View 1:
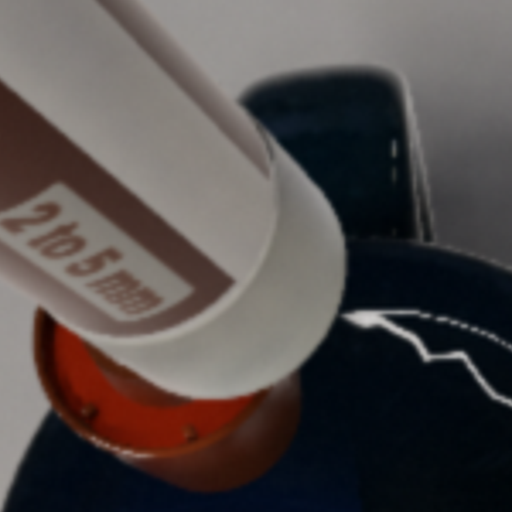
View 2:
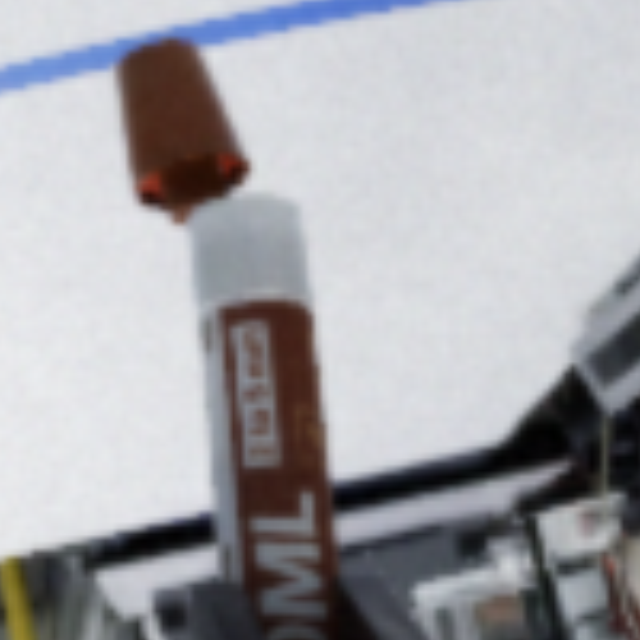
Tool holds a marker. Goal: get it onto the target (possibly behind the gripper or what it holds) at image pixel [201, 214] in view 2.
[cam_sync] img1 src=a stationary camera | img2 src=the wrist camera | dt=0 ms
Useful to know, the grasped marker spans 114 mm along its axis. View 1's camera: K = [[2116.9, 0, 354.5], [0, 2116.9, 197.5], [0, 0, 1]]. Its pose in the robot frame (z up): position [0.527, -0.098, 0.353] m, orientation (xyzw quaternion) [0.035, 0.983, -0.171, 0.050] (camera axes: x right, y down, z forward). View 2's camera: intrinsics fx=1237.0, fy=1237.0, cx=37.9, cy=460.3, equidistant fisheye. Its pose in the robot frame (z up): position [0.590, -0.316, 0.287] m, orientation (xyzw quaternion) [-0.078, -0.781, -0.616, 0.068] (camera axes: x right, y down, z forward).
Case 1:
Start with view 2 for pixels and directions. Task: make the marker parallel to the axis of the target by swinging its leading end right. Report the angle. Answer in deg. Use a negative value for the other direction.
-9
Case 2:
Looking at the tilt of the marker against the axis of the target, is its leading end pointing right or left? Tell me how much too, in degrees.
9° right
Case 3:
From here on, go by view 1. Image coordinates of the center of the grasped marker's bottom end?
(224, 275)
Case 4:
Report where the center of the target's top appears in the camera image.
(144, 308)
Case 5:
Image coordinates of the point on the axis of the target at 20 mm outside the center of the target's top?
(77, 217)
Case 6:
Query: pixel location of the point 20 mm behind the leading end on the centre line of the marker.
(119, 186)
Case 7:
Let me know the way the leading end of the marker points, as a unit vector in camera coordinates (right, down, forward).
[0.26, 0.30, 0.92]
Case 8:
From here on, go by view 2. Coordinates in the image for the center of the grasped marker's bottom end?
(244, 216)
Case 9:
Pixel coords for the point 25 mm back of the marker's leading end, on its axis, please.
(261, 372)
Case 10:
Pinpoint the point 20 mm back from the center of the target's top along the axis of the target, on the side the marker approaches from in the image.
(233, 333)
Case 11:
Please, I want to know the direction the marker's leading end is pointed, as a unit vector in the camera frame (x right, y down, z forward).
[-0.05, -0.97, 0.22]
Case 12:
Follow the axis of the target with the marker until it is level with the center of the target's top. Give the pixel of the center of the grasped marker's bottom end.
(240, 203)
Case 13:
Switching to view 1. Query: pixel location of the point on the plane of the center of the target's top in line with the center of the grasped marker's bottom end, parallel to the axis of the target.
(229, 285)
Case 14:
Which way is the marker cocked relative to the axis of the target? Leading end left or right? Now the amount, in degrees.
9° right
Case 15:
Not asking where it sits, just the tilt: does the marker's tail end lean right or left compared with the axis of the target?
left
